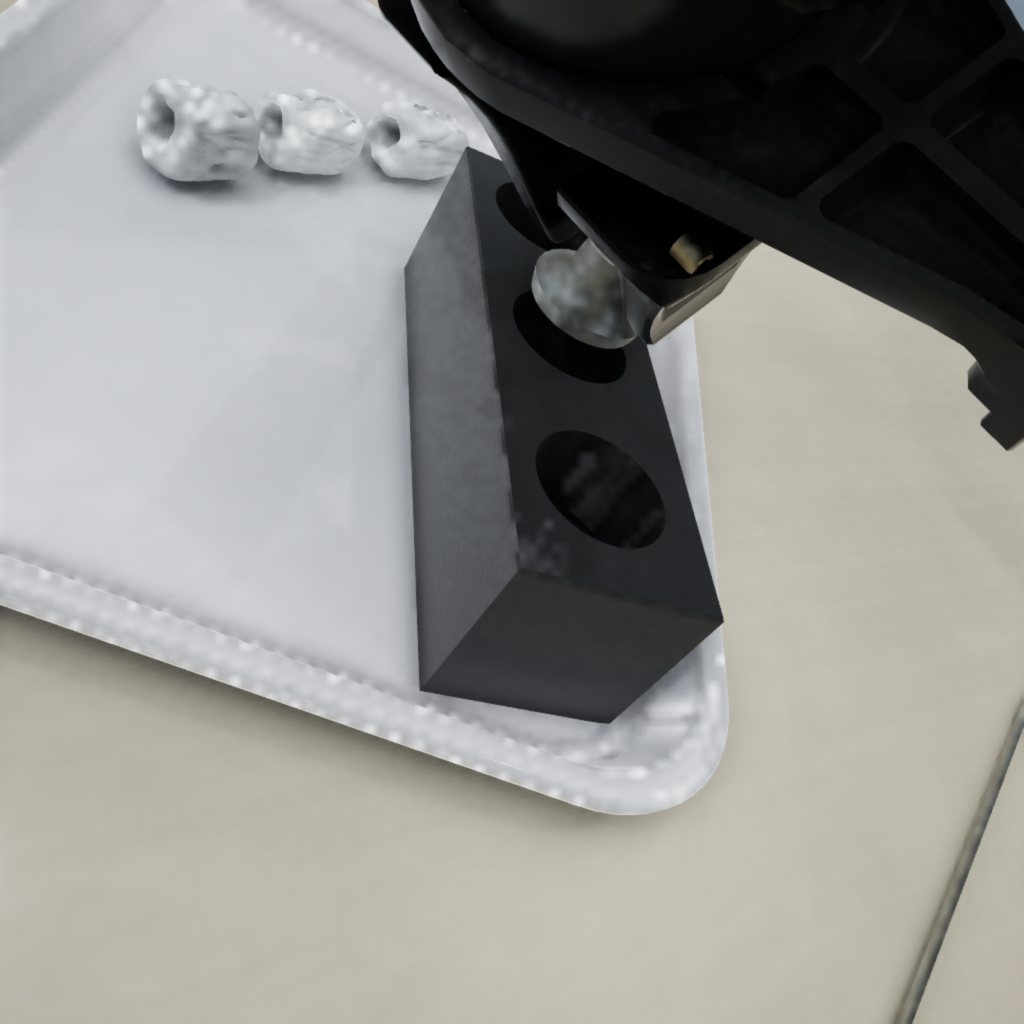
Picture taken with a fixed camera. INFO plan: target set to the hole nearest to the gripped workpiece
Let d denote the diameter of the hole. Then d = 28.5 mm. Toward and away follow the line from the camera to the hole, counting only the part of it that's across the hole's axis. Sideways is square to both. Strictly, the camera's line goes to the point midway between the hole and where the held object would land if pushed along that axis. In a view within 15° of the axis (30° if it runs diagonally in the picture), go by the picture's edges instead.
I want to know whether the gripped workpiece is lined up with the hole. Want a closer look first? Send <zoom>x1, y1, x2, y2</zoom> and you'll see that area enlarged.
<zoom>470, 190, 700, 420</zoom>
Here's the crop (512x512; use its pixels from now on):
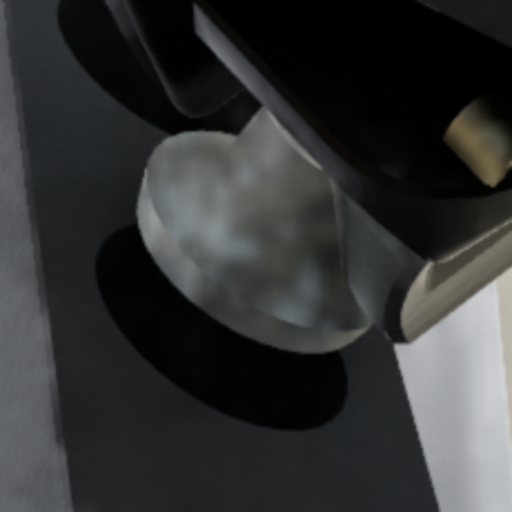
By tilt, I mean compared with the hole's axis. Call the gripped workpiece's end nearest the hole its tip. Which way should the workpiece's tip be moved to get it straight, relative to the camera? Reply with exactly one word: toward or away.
toward
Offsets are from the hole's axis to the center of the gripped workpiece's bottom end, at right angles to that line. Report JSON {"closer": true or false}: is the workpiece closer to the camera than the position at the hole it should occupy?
{"closer": false}
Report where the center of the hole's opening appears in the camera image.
(224, 324)
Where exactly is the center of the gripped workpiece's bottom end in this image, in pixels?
(253, 258)
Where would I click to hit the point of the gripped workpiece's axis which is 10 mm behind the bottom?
(302, 182)
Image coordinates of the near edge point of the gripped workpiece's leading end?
(211, 319)
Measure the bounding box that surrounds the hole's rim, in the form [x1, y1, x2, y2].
[94, 223, 347, 430]
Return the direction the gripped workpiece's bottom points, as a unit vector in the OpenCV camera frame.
[-0.43, 0.59, 0.69]
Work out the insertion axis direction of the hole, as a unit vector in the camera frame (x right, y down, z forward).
[-0.46, 0.61, 0.64]
